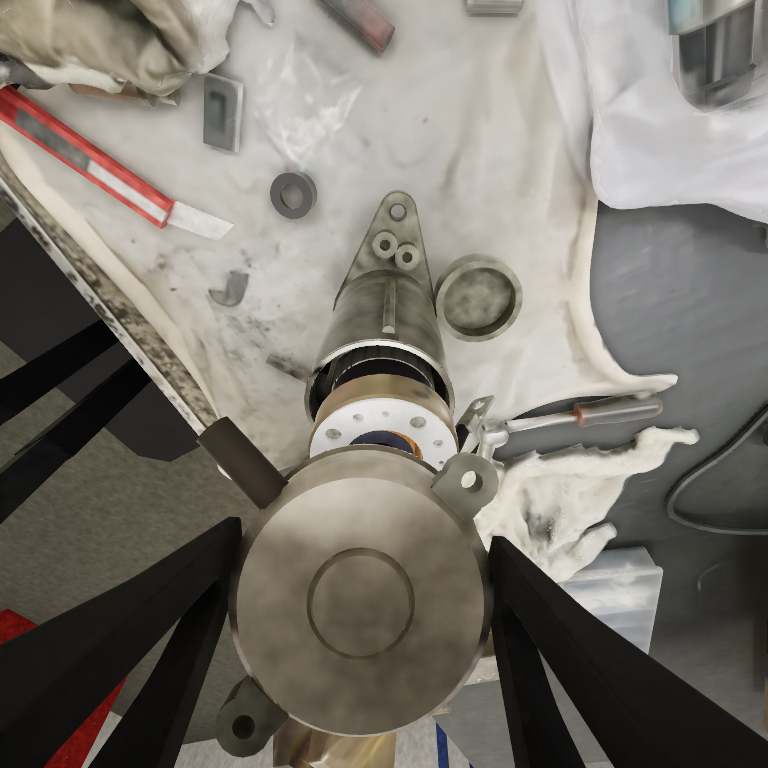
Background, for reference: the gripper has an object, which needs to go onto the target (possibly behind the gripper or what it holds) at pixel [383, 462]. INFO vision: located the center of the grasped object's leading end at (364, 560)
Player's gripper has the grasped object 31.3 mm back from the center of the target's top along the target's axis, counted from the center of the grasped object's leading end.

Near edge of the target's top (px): (388, 401)
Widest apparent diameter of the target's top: 149 px
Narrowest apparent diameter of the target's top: 111 px
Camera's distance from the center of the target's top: 14.2 cm
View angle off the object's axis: 20°
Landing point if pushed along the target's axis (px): (371, 482)
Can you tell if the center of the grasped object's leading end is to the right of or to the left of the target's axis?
Left
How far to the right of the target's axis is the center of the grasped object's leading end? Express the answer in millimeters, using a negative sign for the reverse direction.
-4
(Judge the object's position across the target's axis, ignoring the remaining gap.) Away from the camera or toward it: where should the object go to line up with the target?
Toward it
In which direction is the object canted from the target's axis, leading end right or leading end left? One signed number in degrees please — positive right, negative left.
0
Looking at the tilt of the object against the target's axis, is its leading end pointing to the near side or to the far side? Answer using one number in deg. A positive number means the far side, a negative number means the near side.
36
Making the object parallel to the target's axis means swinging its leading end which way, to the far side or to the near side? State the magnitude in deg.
36° to the near side
